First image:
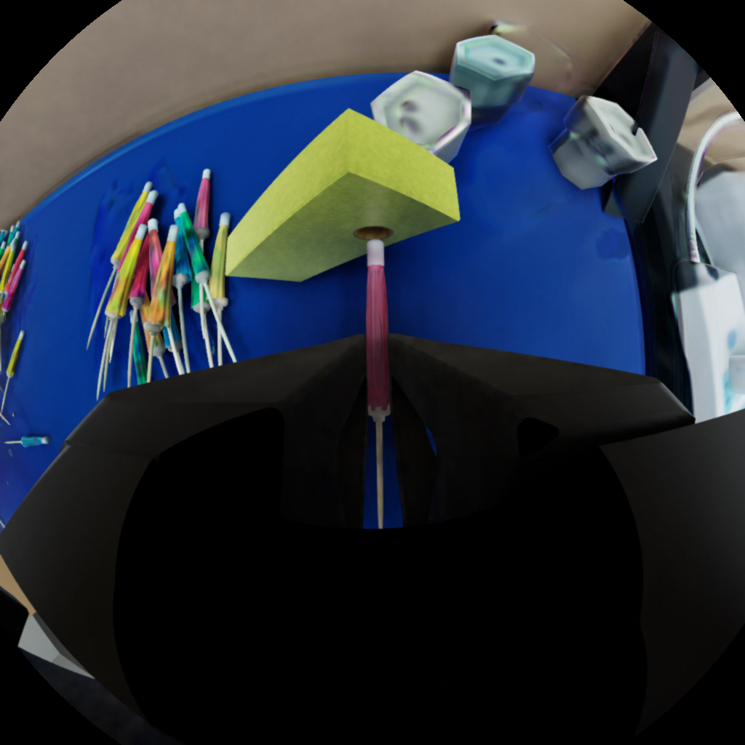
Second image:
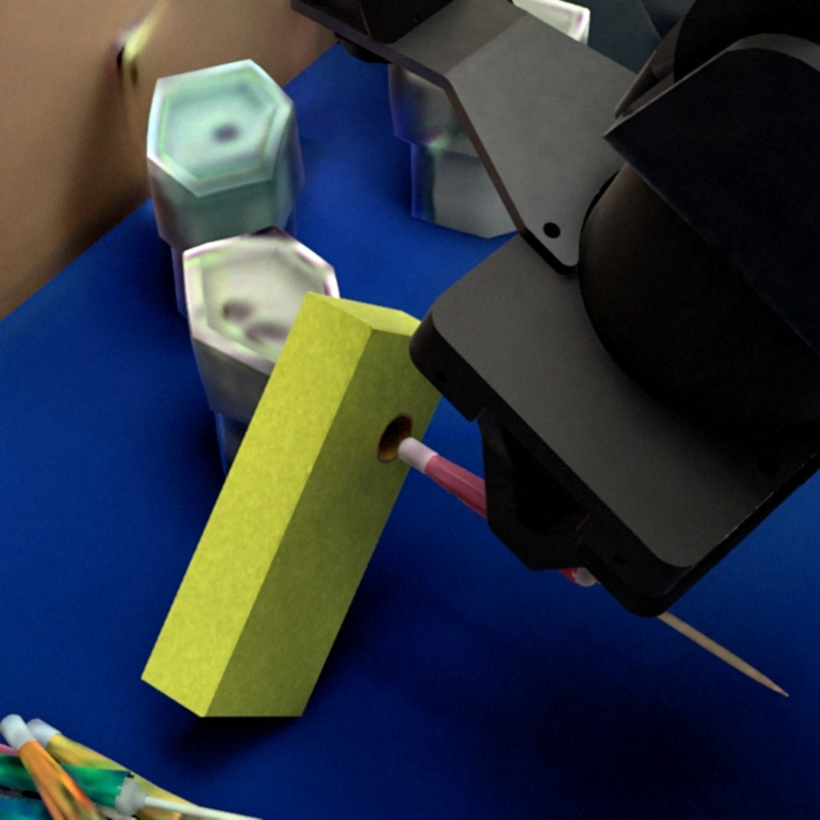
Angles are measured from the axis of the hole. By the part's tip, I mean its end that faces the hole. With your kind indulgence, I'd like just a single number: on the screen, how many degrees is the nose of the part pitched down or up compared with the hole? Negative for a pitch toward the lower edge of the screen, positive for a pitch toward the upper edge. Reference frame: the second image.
+4°
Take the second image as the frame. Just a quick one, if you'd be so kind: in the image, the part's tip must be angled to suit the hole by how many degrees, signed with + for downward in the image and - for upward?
+4°
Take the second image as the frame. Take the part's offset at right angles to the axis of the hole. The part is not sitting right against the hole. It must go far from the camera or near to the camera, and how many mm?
Near to the camera, by 2 mm.
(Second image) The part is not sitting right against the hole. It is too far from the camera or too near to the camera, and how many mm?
Too far from the camera, by 2 mm.
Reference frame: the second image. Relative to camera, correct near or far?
Near
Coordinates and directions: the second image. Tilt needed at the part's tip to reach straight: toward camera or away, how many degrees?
Away, 4°
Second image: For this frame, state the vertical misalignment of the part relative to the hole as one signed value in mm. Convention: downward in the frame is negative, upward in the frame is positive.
-1 mm
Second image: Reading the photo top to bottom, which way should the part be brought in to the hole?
Toward the top
